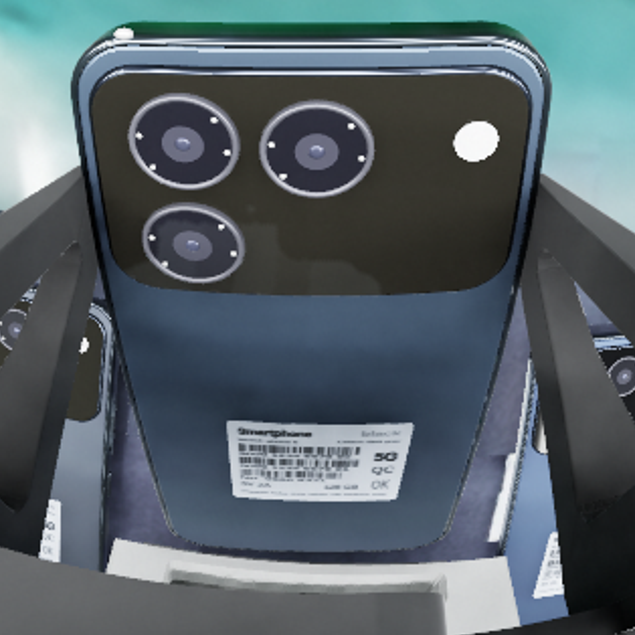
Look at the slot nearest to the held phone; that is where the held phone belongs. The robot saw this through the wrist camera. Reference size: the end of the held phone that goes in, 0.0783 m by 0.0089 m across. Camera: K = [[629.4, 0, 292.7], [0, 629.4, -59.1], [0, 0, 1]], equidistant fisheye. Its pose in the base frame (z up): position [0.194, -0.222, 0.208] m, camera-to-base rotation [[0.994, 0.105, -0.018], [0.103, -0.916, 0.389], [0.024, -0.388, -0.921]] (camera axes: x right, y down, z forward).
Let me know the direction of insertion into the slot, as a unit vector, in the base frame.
[0.00, -0.83, -0.56]
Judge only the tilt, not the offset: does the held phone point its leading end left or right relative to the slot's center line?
Right
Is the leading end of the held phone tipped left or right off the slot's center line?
Right
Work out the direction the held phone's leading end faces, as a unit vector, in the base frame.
[0.12, -0.83, -0.54]
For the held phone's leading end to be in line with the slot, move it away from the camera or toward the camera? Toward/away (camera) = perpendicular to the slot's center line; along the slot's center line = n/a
Toward
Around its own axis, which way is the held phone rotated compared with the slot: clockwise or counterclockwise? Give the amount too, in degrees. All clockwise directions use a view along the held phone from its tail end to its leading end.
0°
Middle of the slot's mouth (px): (307, 590)
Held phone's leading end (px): (310, 542)
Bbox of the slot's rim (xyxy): [160, 558, 449, 603]
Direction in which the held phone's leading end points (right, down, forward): [0.02, 0.99, 0.17]
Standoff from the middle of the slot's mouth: 7.3 mm
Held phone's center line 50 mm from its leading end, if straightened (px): (335, 465)
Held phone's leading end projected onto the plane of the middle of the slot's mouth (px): (307, 550)
